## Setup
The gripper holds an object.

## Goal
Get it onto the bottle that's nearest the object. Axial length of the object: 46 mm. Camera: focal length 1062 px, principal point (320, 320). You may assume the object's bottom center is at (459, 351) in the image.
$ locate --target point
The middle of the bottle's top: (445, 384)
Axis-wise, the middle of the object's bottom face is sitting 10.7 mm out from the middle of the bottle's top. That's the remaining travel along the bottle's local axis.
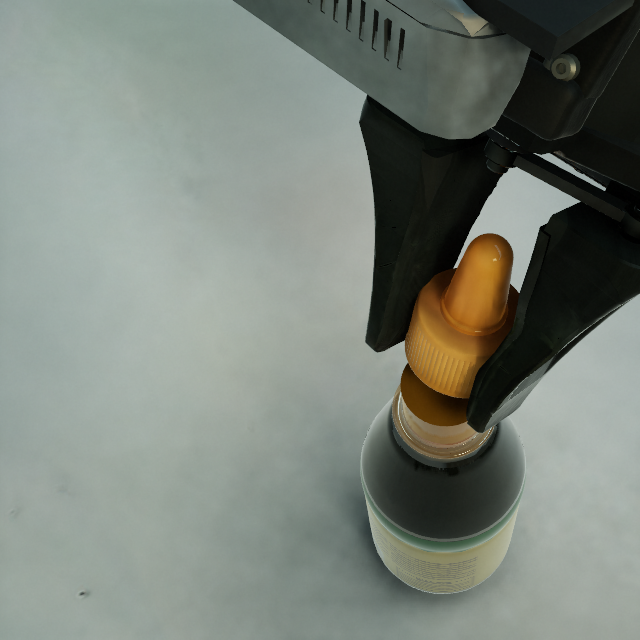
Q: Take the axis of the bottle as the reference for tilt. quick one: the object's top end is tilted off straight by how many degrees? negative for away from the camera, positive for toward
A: -11°

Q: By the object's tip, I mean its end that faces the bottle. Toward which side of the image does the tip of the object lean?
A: Left

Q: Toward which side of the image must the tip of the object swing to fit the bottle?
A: Right

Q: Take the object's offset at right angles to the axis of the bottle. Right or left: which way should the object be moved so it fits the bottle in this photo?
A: left

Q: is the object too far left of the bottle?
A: no

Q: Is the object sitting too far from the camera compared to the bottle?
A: Yes

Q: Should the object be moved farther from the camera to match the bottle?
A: No
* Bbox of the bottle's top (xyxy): [400, 344, 490, 426]
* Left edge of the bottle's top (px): (399, 382)
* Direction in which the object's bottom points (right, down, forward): [-0.07, 0.59, 0.80]
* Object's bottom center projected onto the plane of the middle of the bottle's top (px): (458, 367)
